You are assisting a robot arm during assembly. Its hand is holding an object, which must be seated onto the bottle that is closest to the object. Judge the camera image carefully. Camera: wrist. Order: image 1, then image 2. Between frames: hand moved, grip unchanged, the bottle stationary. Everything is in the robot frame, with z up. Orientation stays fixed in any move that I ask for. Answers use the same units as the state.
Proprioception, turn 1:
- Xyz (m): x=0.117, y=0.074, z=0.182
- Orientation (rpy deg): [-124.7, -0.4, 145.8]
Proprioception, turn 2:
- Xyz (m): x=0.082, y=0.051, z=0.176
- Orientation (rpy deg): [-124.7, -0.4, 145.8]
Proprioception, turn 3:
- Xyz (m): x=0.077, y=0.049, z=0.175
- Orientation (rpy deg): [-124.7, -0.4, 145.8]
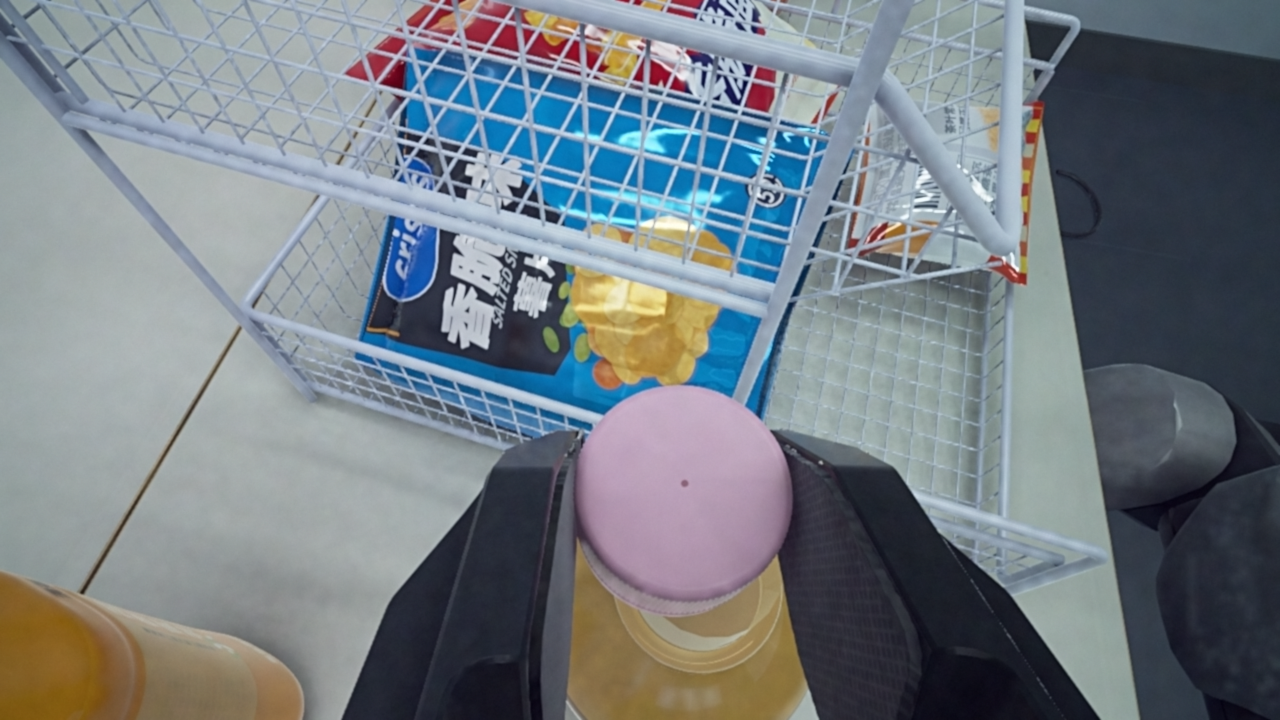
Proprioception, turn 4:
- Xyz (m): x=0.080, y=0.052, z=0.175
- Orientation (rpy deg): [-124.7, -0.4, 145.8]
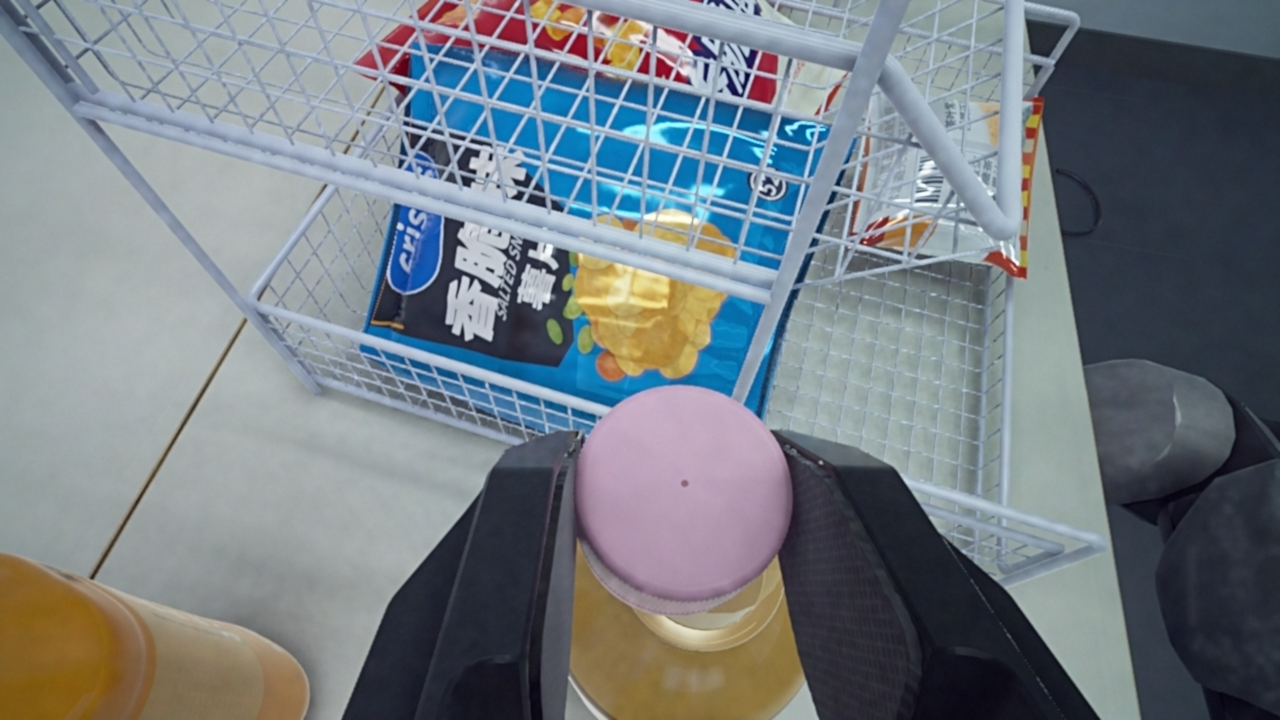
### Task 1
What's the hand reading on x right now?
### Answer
0.080 m

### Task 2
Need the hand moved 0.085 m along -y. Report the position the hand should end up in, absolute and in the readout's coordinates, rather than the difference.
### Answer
x=0.080, y=-0.033, z=0.175
